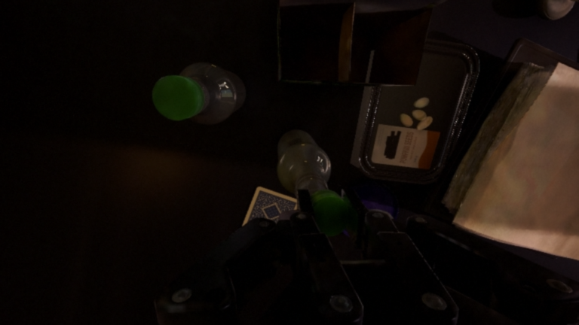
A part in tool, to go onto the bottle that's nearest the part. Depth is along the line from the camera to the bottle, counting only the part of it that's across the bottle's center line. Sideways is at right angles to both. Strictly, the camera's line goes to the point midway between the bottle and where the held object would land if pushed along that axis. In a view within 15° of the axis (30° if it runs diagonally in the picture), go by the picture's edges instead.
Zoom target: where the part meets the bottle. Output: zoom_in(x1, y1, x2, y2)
zoom_in(280, 160, 380, 260)
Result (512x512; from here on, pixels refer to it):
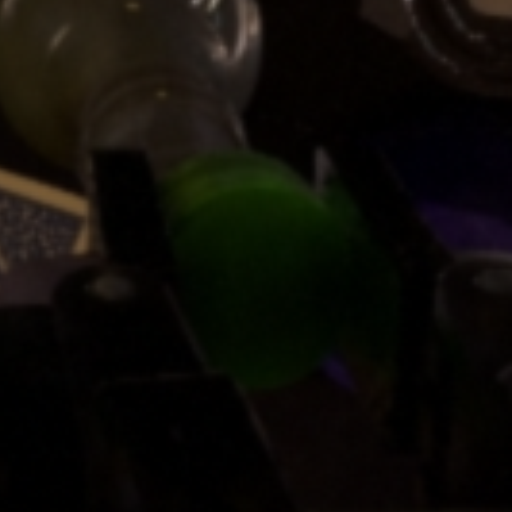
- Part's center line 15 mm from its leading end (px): [250, 283]
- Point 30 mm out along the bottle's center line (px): [224, 329]
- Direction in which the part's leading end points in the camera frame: [-0.03, -0.15, 0.99]
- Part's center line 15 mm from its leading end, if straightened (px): [253, 300]
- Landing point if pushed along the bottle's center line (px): [222, 226]
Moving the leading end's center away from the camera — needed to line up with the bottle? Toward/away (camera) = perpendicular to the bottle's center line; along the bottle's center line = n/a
No
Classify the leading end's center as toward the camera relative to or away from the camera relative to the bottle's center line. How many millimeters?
Away, 4.2 mm
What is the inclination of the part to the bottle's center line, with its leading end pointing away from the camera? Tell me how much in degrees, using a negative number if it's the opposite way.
8
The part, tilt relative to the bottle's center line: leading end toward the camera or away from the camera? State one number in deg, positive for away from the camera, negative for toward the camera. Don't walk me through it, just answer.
8
